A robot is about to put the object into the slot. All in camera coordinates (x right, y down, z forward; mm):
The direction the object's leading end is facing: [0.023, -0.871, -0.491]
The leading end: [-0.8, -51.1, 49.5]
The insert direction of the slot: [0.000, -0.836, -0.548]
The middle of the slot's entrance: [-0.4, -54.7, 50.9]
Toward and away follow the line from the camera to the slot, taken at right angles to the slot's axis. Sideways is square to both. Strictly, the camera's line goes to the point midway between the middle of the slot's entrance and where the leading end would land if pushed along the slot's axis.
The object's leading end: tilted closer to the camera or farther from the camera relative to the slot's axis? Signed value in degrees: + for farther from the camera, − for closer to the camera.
4
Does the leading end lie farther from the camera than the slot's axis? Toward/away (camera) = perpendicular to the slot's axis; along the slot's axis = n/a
No
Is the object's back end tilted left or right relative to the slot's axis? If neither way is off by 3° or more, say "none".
none
